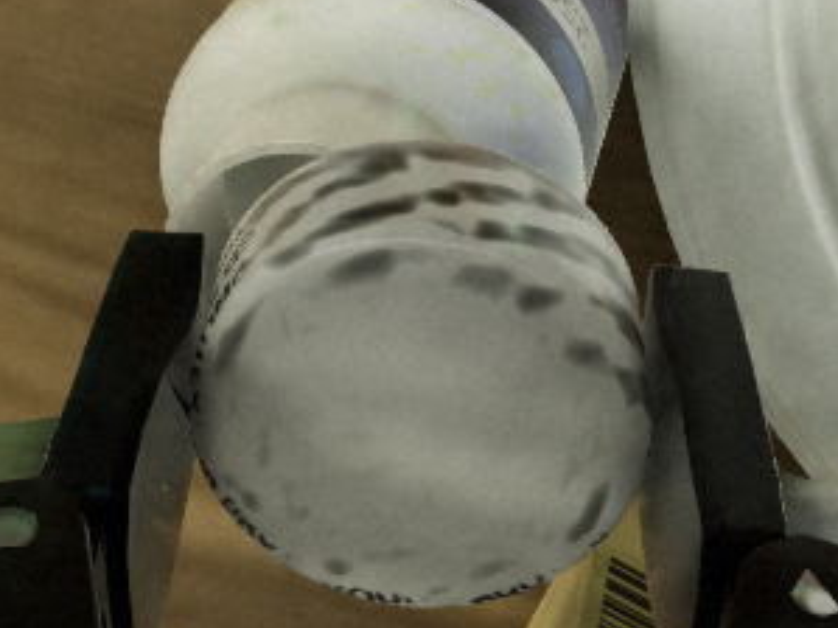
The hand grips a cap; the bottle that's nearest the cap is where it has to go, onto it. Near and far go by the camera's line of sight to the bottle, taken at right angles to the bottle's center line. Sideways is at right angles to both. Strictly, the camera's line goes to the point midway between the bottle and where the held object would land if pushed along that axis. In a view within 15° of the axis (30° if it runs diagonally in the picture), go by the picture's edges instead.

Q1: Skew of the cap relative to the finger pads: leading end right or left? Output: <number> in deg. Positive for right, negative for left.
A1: +1

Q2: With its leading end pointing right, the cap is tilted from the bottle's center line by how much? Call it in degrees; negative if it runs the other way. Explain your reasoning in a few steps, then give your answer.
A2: Leading end at [425, 313]
10 mm back along its center line: [420, 379]
If it were straight, that would be at [400, 375]
The difference has a component of 19.6 px right
At about 11.62 px/mm, that's 19.6 / 11.62 = 1.7 mm
Its rear end leans asin(1.7 / 10) = 10° that way, so its leading end points left
Answer: -10

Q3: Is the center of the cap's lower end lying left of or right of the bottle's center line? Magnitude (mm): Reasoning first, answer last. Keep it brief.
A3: Leading end at [425, 313], bottle at [312, 286]
Gap along the axis ≈ 6.7 mm
Pushed straight on, it lands at [440, 275]
Its miss has a component of 111.9 px right
Scale that way ≈ 10.51 px/mm
Offset = 111.9 / 10.51 = 10.6 mm
Answer: right, 10.6 mm

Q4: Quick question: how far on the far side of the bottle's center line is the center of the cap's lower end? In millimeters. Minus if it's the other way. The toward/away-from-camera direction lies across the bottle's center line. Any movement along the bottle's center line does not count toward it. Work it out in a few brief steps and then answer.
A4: Leading end at [425, 313], bottle at [312, 286]
Gap along the axis ≈ 6.7 mm
Pushed straight on, it lands at [440, 275]
Its miss has a component of 64.2 px closer to the camera
Scale that way ≈ 8.74 px/mm
Offset = 64.2 / 8.74 = 7.3 mm
Answer: -7.3
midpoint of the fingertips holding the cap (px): [422, 324]
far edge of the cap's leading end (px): [353, 470]
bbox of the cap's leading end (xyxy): [216, 129, 637, 483]
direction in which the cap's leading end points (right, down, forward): [0.09, -0.38, 0.92]
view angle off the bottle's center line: 35°
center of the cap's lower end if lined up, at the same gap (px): [293, 323]
